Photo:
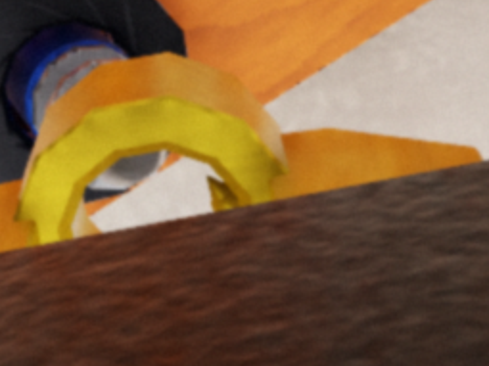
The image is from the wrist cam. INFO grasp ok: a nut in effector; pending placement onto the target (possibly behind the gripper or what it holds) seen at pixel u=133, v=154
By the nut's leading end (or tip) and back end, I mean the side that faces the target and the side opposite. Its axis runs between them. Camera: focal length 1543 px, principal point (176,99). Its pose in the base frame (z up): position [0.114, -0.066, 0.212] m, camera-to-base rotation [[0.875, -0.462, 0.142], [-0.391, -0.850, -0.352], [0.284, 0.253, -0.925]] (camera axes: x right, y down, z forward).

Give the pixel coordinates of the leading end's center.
(158,178)
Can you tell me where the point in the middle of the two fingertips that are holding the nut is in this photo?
(173,315)
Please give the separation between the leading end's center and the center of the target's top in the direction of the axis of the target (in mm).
8.7 mm
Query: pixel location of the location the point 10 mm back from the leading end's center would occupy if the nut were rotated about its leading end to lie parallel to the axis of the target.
(192,216)
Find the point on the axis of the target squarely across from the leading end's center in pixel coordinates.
(160,183)
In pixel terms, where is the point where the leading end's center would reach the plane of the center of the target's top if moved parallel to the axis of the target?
(132,150)
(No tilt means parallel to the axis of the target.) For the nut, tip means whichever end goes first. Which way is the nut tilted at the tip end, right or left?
Right
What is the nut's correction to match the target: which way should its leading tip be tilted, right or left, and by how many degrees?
Left, 16 degrees
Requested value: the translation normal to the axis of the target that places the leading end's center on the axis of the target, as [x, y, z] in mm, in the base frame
[0.0, -0.4, 0.0]
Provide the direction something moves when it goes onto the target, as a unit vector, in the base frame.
[0.00, 0.00, -1.00]
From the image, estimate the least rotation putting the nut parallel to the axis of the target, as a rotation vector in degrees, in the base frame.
[6, 15, 0]
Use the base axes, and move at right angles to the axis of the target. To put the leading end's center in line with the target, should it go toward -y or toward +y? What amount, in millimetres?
-y, 0.4 mm
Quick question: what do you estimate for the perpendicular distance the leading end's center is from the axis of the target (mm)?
0.5 mm
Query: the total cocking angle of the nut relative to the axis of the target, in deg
16°
